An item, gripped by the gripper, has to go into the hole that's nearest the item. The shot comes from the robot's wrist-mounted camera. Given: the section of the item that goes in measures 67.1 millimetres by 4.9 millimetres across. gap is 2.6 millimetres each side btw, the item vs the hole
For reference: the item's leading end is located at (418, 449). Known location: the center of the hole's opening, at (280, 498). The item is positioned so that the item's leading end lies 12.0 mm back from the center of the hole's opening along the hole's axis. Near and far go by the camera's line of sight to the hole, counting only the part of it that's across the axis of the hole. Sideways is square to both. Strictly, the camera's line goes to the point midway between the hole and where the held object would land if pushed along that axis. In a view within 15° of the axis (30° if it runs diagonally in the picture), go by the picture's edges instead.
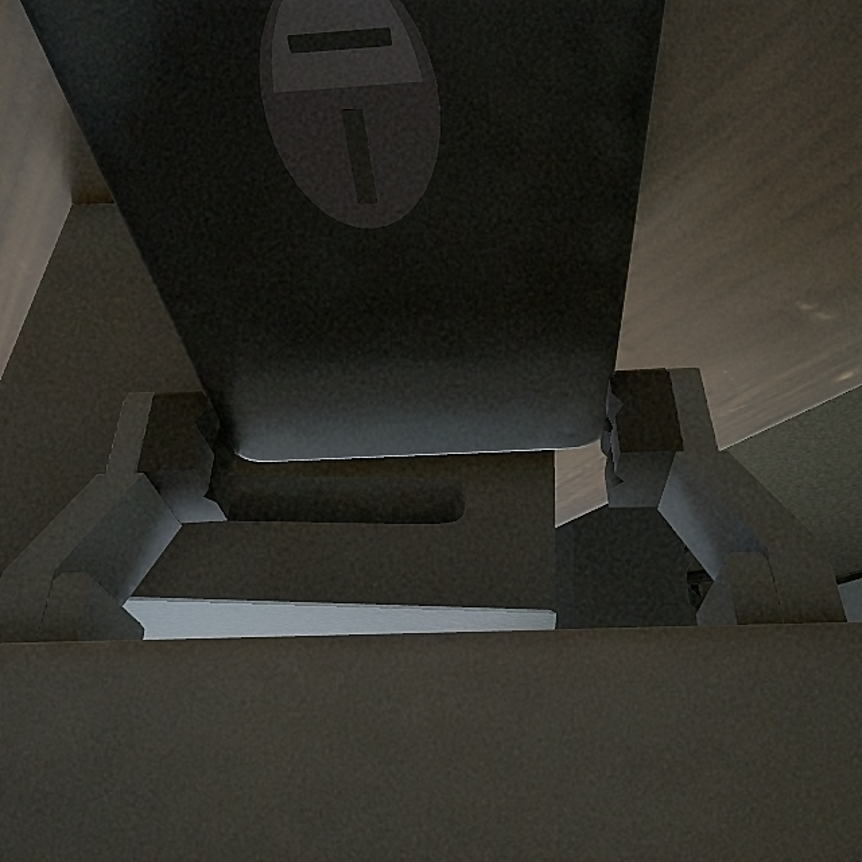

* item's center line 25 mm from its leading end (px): (402, 357)
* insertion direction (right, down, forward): [0.10, 0.52, 0.85]
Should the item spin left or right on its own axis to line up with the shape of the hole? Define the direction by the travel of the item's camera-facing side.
left
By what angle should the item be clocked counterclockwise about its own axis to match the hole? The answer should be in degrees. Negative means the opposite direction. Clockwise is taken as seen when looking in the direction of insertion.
-4.0
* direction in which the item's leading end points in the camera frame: [0.09, 0.60, 0.80]
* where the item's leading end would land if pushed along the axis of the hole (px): (425, 480)
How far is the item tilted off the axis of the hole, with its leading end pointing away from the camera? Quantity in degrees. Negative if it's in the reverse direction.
-4.7
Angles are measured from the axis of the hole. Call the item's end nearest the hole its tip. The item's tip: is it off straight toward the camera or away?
Toward, by 4.7°.
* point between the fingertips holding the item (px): (411, 394)
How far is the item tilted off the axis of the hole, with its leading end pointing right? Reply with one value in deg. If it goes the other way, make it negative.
-2.8
